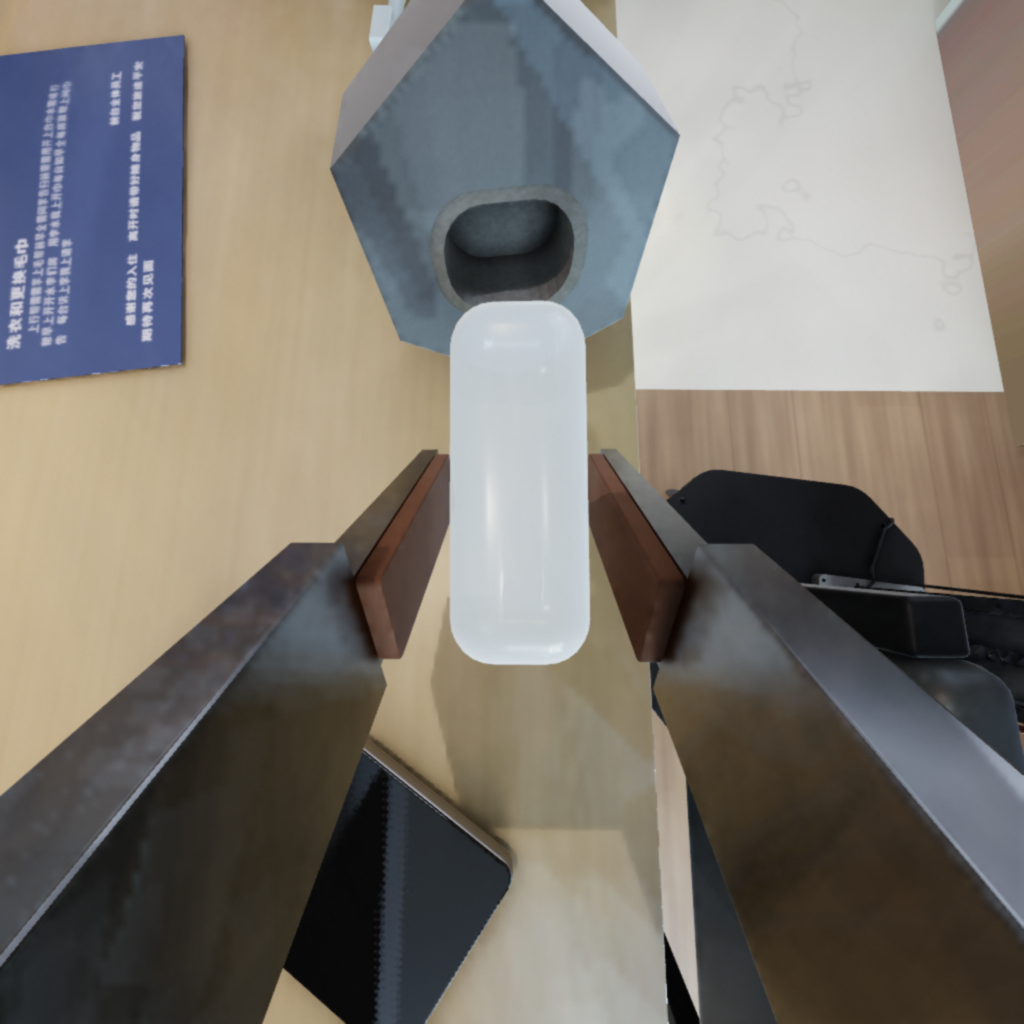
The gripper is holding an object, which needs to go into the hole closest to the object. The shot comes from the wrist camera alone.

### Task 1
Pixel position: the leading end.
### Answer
(517, 314)
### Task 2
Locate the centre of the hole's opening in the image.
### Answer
(509, 261)
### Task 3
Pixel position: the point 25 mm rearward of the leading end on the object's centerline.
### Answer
(518, 409)
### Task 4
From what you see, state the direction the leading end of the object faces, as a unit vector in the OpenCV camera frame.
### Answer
[-0.01, -1.00, 0.04]
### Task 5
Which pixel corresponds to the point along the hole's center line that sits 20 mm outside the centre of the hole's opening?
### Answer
(517, 311)
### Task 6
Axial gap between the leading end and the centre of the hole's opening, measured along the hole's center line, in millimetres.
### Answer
21 mm
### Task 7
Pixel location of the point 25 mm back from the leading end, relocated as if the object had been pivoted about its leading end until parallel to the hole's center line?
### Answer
(528, 390)
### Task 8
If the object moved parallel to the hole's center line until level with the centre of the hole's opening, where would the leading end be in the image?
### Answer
(509, 261)
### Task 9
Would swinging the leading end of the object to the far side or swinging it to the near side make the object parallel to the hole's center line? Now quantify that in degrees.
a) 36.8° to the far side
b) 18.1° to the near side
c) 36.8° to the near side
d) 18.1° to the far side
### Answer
d
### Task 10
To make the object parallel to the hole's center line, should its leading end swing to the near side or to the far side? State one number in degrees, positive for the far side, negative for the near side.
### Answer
18.1
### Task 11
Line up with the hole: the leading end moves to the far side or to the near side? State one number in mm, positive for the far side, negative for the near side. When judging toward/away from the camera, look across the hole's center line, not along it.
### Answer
0
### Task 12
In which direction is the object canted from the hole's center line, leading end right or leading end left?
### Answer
Right
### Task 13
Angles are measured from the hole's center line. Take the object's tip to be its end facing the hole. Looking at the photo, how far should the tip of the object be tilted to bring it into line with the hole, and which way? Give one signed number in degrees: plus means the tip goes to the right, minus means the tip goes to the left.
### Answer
-7.8°
